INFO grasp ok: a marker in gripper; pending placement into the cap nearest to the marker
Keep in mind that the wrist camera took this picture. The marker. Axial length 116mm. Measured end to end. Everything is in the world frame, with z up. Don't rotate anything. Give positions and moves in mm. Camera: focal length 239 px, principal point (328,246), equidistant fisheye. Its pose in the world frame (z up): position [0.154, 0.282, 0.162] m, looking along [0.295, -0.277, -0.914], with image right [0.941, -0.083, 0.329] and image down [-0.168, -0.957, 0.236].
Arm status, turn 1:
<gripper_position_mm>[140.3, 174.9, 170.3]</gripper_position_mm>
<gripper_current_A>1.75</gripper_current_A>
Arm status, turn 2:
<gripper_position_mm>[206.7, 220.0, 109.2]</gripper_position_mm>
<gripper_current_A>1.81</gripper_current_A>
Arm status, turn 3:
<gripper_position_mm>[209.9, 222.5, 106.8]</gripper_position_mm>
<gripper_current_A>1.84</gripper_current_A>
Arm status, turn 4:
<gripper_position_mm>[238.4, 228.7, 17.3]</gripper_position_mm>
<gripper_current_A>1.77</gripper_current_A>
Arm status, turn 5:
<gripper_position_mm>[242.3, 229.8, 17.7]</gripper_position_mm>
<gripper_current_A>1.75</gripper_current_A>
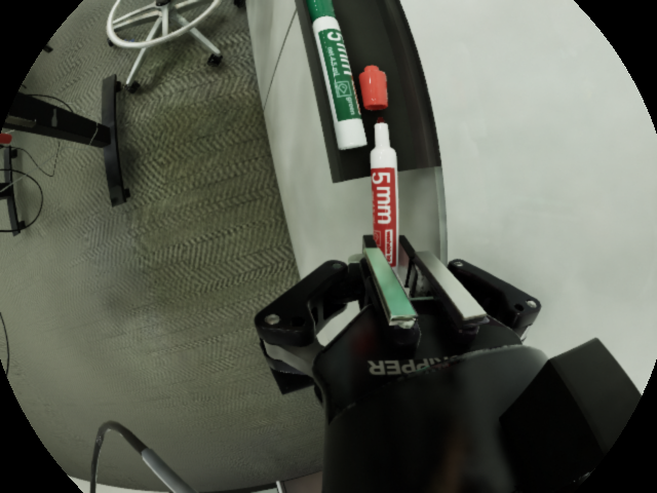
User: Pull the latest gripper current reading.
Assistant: 1.75 A
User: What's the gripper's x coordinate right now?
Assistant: 242.3 mm
